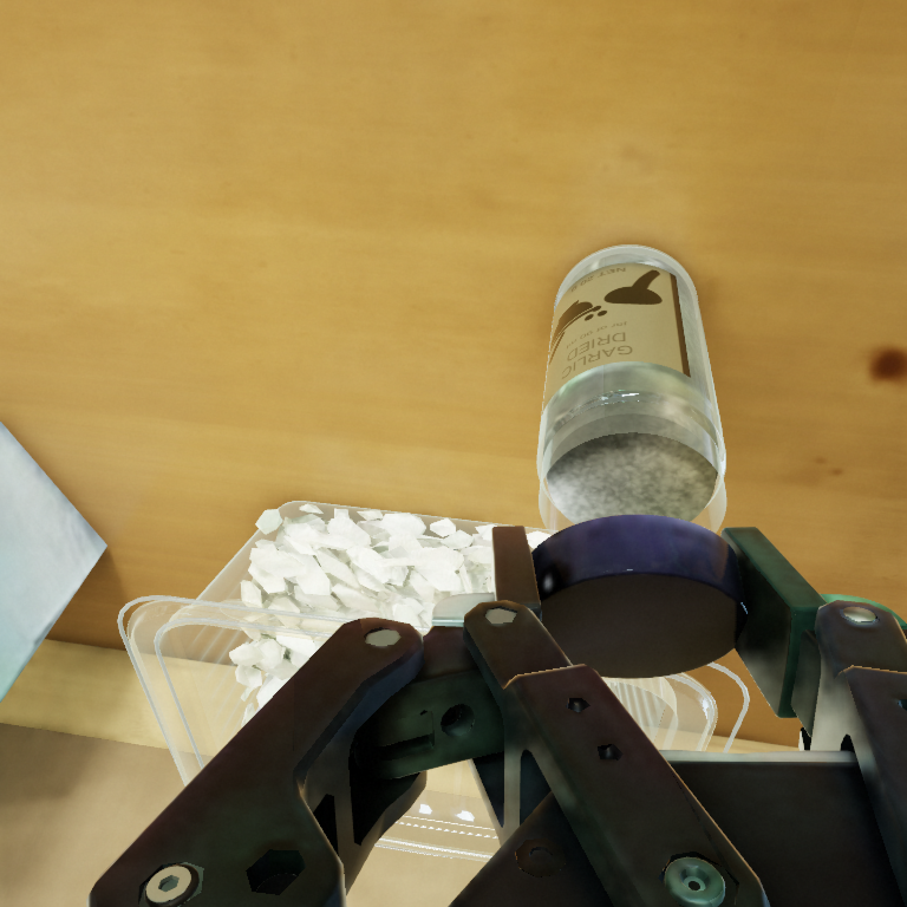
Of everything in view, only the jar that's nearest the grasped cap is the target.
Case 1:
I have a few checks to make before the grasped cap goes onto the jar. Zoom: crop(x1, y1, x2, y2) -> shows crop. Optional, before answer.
crop(450, 380, 810, 740)
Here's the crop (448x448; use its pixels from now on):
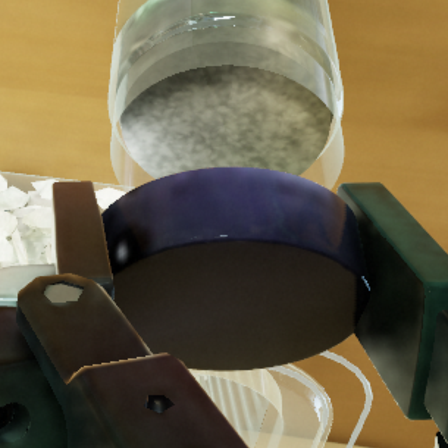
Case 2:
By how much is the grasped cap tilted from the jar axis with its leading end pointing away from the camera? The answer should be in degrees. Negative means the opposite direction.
-11
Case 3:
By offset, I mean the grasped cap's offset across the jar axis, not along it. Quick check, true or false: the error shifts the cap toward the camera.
False
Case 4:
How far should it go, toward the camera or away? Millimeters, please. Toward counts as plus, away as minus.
+10.1 mm
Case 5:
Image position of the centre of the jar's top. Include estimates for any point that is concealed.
x=223, y=125
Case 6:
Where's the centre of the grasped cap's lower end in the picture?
x=221, y=243
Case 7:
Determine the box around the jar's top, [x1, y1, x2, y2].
[120, 41, 331, 198]
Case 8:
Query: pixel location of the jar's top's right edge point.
x=331, y=123
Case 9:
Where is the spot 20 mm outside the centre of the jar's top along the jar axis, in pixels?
x=225, y=204
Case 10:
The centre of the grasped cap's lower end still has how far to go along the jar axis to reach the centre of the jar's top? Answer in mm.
19.2 mm
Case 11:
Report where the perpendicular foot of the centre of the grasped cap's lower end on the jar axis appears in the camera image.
x=225, y=201
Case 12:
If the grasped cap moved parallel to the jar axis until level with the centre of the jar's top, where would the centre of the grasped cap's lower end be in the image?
x=220, y=167
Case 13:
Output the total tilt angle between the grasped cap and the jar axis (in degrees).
12
